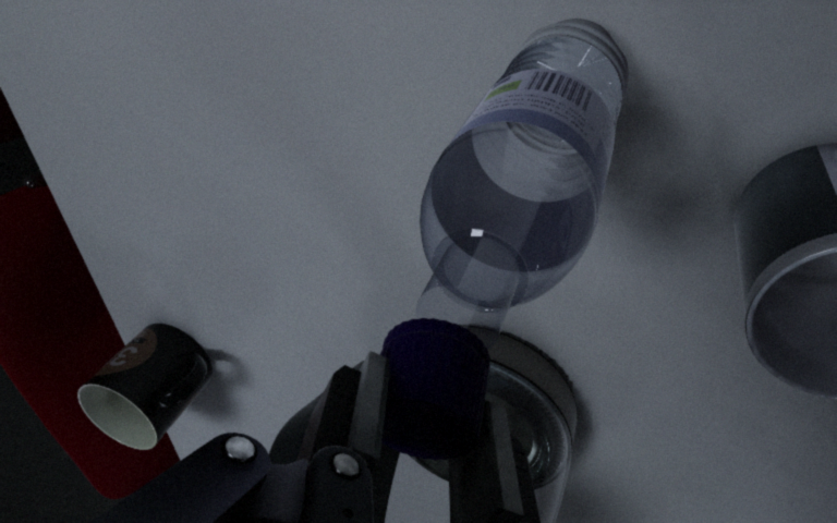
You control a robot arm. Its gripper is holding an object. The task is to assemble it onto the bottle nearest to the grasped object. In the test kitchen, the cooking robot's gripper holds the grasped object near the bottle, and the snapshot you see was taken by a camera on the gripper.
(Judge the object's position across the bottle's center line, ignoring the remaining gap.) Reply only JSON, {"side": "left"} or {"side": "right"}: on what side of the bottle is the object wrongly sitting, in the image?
{"side": "left"}

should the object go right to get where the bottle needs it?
yes

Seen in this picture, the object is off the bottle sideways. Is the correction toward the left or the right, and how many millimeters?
Toward the right, 1.4 mm

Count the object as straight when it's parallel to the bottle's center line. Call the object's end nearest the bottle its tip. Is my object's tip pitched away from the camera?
No.

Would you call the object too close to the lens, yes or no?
No

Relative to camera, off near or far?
Far

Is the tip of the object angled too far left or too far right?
Too far left

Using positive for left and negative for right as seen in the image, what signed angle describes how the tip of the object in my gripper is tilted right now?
10°

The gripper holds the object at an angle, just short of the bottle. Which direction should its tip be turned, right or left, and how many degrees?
Right, 10 degrees
